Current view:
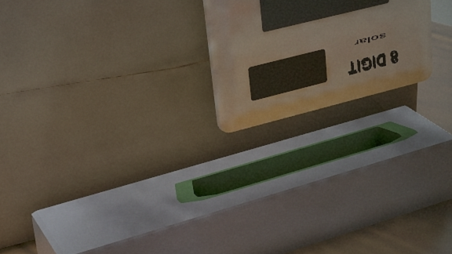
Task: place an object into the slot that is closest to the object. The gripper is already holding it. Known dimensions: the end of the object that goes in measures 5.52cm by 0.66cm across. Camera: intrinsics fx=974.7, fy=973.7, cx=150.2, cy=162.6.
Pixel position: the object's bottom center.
[326, 104]
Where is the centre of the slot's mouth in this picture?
[297, 160]
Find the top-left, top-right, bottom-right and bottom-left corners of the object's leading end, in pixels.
[214, 130], [419, 75], [431, 80], [223, 136]
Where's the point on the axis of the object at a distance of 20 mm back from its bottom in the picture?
[320, 18]
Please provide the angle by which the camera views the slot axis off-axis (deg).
60 degrees
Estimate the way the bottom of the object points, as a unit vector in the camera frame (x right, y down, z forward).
[0.13, 0.92, 0.36]
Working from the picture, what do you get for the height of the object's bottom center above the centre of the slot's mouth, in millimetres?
19 mm
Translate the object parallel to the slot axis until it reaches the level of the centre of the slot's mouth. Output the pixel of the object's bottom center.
[325, 177]
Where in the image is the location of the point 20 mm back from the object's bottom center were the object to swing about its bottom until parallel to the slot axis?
[328, 21]
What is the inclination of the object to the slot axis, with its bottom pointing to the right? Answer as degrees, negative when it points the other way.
5
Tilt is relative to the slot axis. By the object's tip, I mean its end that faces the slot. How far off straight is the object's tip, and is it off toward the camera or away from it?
8°, toward the camera
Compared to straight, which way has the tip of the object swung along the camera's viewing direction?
Toward the camera
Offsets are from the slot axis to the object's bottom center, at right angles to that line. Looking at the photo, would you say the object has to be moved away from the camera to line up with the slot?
Yes
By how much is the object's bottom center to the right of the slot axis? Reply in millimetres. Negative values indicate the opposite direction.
7
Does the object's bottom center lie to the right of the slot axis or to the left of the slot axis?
Right
